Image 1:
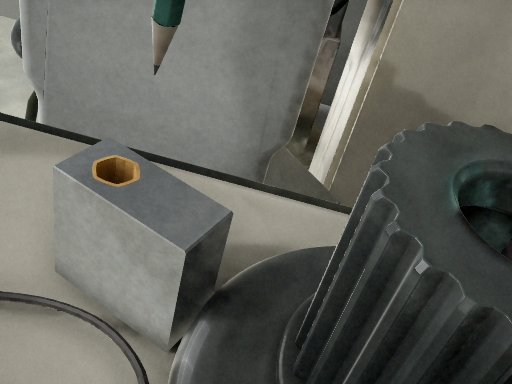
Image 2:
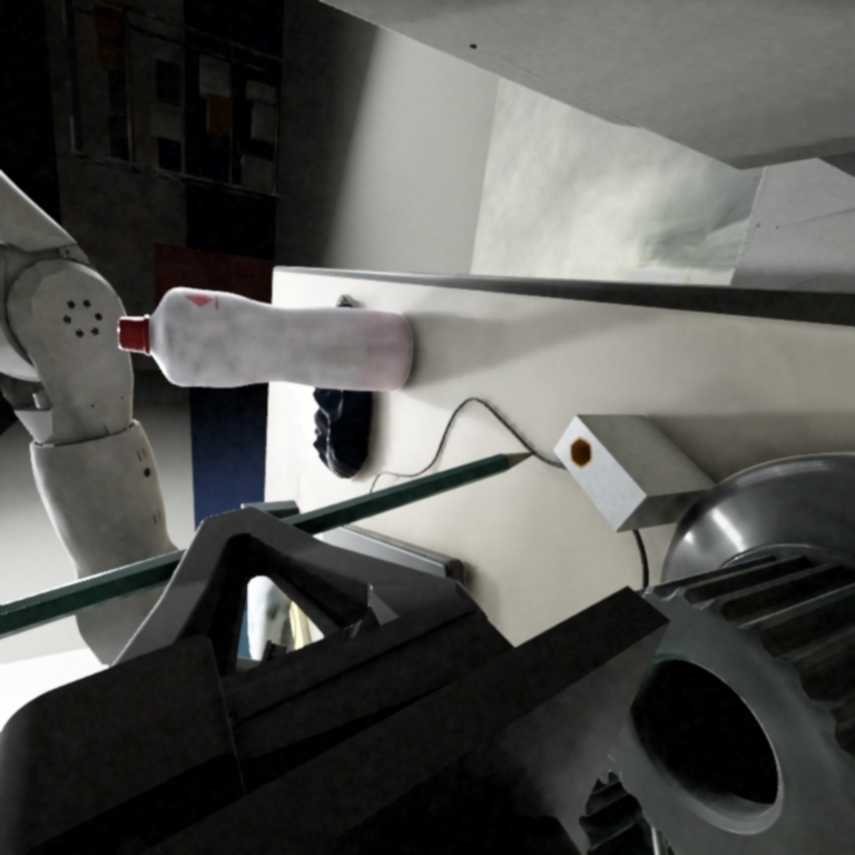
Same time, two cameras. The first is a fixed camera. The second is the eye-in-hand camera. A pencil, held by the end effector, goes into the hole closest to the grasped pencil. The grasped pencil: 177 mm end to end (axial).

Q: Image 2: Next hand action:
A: Swing the pencil's rear end 11.2 deg toward the top of the picture and 2.0 deg further from the camera, pivoting on its leading end. Move the pencil 8.3 mm further from the camera. Then push it straight in.
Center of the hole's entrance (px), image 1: [116, 170]
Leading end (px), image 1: [154, 74]
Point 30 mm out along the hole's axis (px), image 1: [122, 82]
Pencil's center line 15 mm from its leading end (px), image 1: [163, 28]
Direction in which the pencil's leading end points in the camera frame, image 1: [-0.29, 0.61, 0.74]
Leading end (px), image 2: [537, 451]
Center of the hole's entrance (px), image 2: [580, 452]
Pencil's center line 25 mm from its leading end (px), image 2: [489, 467]
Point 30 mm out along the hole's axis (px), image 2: [528, 455]
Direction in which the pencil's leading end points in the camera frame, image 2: [0.84, -0.20, 0.50]
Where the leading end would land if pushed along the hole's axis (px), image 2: [594, 449]
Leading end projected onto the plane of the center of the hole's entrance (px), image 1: [144, 168]
